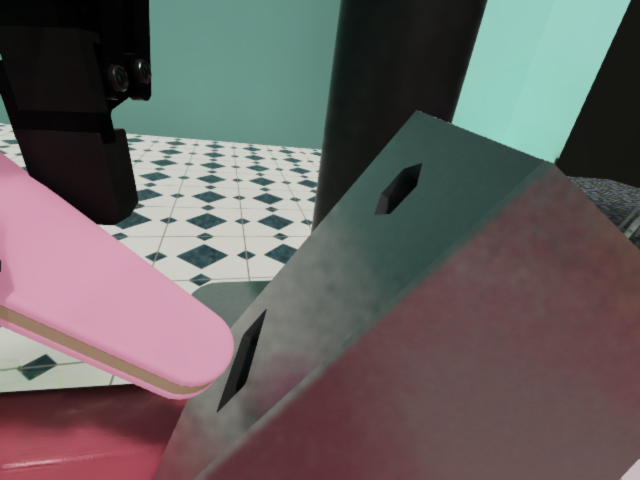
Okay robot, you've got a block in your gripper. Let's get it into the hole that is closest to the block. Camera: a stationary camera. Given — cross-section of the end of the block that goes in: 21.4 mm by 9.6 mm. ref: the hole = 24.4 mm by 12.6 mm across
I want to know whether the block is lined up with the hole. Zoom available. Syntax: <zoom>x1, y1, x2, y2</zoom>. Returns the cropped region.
<zoom>0, 110, 370, 480</zoom>
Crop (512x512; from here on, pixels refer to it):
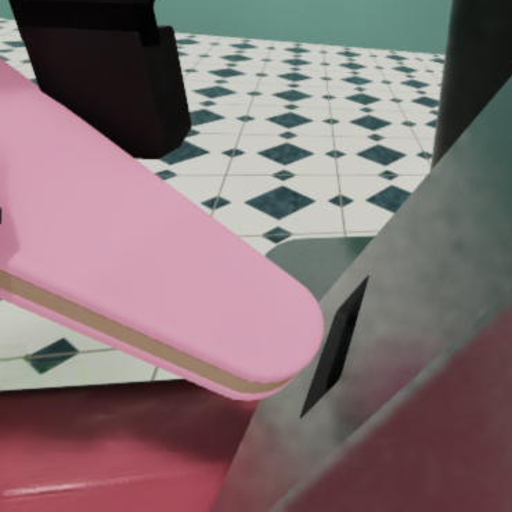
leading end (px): (307, 361)
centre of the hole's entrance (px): (337, 339)
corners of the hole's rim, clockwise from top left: (370, 272), (340, 379), (297, 421), (336, 310)
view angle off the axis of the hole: 76°
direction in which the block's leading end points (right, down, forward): [0.79, 0.59, 0.17]
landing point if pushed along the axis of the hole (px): (330, 373)
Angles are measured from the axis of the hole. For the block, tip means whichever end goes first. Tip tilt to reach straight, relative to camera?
4° away from the camera.
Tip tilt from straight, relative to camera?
4° toward the camera.
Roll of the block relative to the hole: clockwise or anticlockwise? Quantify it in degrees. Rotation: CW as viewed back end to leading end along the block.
clockwise, 9°
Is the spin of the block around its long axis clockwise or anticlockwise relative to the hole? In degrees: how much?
clockwise, 9°
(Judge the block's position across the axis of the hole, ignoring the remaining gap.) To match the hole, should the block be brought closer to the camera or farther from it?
Farther
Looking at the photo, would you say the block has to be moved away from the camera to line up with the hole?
Yes
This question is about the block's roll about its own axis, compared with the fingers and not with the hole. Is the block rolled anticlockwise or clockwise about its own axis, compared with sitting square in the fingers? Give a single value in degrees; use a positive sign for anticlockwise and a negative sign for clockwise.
-10
